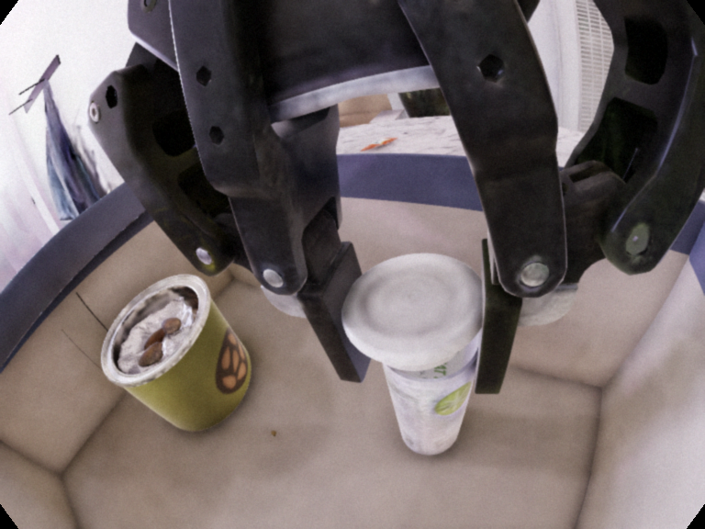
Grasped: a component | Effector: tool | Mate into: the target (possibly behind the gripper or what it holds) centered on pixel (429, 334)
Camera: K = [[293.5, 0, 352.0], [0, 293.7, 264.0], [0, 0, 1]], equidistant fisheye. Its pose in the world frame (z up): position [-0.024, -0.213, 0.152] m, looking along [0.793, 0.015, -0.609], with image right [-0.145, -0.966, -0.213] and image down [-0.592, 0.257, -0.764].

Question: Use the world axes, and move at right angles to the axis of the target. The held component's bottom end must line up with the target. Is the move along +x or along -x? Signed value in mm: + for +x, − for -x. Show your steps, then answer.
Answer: Move right ≈ 3.1 mm, along [-0.26, -0.96, 0.00]
Move farther from the camera ≈ 1.6 mm, along [0.96, -0.26, 0.00]
x: 3.1 × -0.26 + 1.6 × 0.96 = 0.7 mm
Answer: 0.7
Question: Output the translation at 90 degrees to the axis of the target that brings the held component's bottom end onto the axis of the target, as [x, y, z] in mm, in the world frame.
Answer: [0.7, -3.4, 0.0]
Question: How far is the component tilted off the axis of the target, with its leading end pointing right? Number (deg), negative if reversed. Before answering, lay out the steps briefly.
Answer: Leading end at (417, 326)
10 mm back along its center line: (413, 298)
If it were straight, that would be at (415, 299)
The difference has a component of 2.2 px left
At about 4.24 px/mm, that's 2.2 / 4.24 = 0.5 mm
Its tail end leans asin(0.5 / 10) = 3° that way, so its leading end points right
Answer: 3
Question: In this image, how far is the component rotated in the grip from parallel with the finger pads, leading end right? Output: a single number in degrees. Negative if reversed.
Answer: 0
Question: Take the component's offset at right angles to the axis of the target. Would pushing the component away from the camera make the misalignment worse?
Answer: No
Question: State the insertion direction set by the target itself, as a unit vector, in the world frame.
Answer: [0.00, 0.00, -1.00]
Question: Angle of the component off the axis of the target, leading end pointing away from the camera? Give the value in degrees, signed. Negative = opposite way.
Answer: -3
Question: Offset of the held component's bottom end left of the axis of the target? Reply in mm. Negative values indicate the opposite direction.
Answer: 3.1
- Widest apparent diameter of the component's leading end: 105 px
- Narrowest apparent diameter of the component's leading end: 79 px
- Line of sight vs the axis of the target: 36°
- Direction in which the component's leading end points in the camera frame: [0.26, 0.79, 0.56]
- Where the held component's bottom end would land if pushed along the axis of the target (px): (418, 340)
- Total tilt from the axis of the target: 4°
